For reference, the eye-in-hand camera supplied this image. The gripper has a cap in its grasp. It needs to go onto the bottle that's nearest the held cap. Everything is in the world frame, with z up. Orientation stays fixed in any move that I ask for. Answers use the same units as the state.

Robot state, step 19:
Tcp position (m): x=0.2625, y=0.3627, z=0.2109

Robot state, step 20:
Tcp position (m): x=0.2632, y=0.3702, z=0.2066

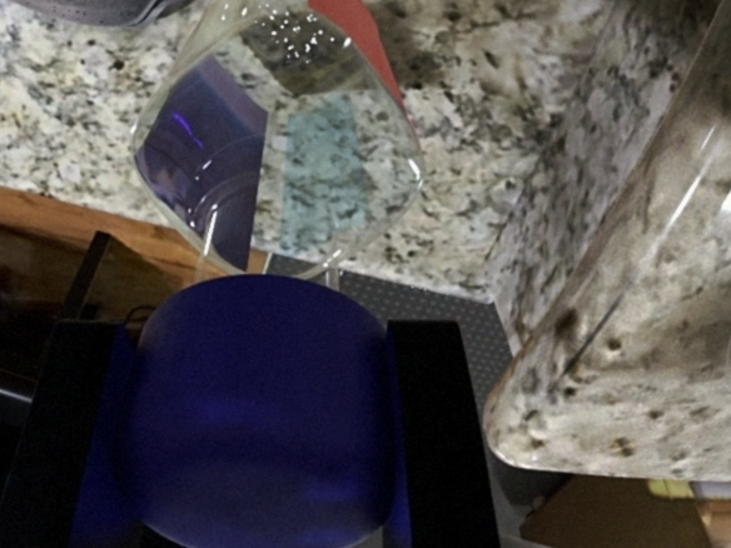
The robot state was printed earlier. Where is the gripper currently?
x=0.2632, y=0.3702, z=0.2066
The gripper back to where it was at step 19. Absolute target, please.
x=0.2625, y=0.3627, z=0.2109
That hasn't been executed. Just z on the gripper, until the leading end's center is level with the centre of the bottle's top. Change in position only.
x=0.0000, y=0.0000, z=-0.0317
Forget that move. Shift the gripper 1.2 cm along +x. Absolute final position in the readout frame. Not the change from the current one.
x=0.2752, y=0.3702, z=0.2066
